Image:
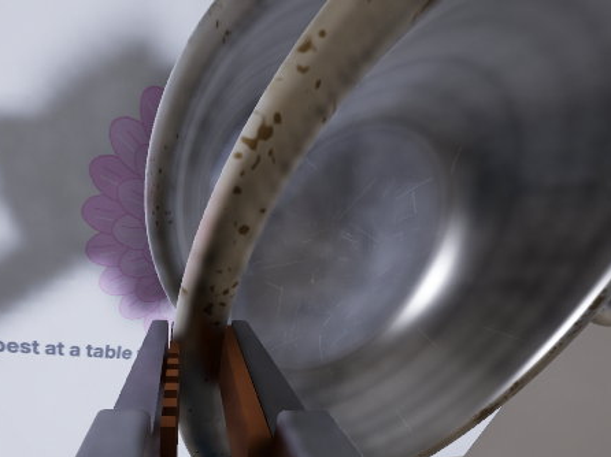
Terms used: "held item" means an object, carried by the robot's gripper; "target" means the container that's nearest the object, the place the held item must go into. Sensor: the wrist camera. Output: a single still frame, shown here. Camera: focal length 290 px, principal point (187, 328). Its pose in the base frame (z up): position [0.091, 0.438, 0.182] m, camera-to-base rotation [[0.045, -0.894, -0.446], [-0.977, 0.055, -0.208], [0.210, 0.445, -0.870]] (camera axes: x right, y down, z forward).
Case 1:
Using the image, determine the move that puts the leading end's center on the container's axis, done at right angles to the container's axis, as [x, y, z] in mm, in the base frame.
[24.6, -6.8, 0.0]

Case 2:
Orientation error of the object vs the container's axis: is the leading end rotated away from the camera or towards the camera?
Towards

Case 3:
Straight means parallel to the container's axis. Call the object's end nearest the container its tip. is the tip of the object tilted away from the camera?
no

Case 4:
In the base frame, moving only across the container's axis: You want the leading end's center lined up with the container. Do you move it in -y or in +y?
-y

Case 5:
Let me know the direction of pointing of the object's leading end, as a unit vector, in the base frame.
[0.06, 0.11, -0.99]

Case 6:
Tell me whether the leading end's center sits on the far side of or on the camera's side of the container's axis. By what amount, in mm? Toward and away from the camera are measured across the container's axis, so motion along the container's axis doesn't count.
1.9 mm to the camera's side

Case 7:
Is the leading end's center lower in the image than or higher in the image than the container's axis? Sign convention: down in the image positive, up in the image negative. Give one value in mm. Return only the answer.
25.4

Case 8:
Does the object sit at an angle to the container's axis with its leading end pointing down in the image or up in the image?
Up

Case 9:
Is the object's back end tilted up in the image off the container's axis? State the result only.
No

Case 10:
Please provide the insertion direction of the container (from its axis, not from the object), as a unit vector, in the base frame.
[0.00, 0.00, -1.00]

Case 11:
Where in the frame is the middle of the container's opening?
(343, 209)

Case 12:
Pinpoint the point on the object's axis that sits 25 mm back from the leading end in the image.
(384, 290)

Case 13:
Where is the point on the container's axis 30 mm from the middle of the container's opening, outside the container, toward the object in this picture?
(396, 216)

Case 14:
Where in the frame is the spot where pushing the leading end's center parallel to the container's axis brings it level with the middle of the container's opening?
(317, 261)

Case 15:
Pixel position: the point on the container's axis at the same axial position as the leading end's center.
(367, 212)
